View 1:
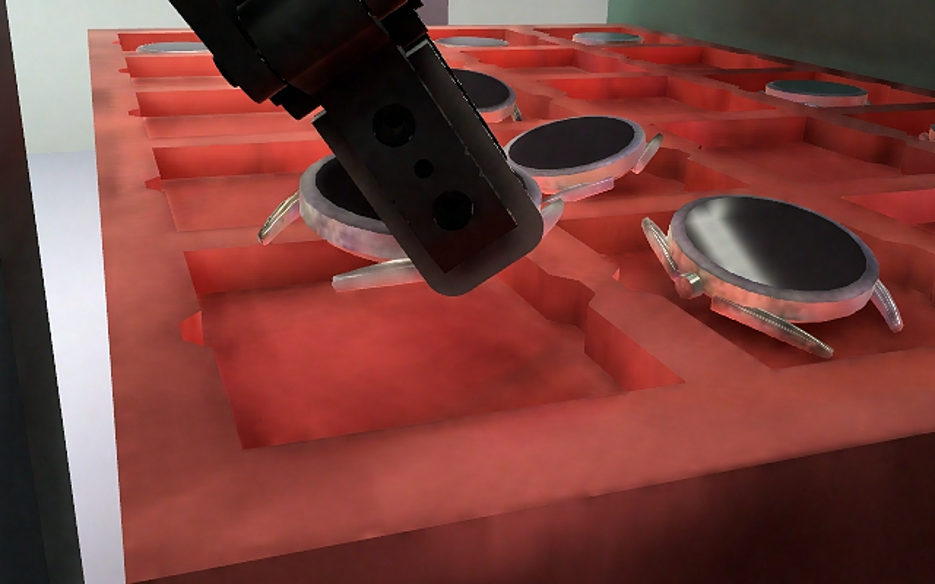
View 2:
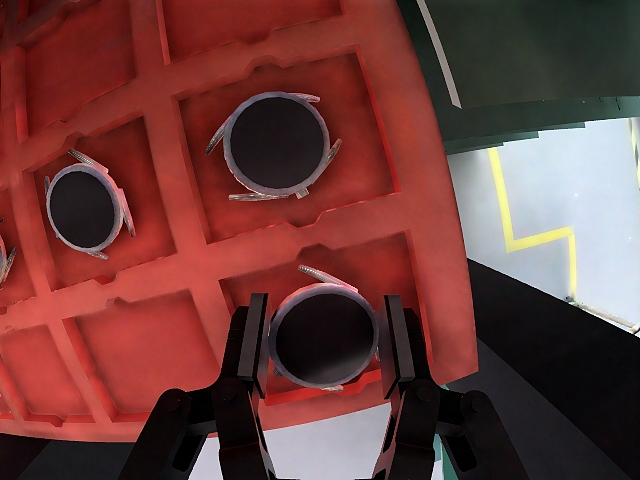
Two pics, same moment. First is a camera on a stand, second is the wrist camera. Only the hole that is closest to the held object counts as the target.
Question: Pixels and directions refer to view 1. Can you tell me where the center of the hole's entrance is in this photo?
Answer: [398, 307]

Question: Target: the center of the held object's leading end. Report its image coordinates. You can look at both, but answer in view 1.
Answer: [419, 231]

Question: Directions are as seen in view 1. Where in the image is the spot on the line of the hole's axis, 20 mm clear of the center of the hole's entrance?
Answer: [398, 208]

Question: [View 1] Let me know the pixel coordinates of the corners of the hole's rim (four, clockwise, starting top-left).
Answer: [162, 252], [504, 224], [710, 380], [210, 455]

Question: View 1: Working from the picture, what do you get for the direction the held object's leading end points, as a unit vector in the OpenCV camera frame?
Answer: [-0.07, 0.87, 0.48]

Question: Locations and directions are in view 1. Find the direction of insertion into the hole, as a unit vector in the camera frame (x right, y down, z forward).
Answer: [-0.03, 0.93, 0.36]

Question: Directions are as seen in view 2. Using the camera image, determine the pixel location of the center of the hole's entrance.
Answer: [333, 327]

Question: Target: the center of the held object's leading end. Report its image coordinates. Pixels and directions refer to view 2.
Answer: [321, 331]

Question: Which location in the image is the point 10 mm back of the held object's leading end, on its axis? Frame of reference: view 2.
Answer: [325, 340]

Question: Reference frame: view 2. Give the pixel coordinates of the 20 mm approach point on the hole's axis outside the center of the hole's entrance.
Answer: [337, 346]

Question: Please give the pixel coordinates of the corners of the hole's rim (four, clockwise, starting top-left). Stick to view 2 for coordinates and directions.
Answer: [214, 271], [408, 219], [435, 369], [268, 412]

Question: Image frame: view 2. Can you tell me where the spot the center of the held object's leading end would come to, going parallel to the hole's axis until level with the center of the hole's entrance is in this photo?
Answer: [319, 319]

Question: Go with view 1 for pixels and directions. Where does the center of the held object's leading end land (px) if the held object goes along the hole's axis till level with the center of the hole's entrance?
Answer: [418, 295]

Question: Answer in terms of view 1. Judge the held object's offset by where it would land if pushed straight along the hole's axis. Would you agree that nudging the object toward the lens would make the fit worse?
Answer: No

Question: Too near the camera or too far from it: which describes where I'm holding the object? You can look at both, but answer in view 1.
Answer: Too far from it.

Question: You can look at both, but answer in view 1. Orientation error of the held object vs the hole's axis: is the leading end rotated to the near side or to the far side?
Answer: far side

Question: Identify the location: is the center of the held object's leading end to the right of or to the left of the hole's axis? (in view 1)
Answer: right

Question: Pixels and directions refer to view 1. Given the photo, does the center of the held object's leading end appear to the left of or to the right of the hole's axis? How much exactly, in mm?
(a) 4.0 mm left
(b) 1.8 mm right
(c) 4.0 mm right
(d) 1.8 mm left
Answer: c

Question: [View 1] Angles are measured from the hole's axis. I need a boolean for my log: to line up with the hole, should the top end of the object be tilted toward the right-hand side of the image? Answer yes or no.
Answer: no

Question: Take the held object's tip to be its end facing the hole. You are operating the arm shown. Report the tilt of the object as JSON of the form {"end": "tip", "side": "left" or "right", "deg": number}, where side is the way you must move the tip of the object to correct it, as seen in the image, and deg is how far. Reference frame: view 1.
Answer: {"end": "tip", "side": "right", "deg": 2}

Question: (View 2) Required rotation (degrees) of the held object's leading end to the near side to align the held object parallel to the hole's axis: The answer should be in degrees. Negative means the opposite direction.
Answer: 0
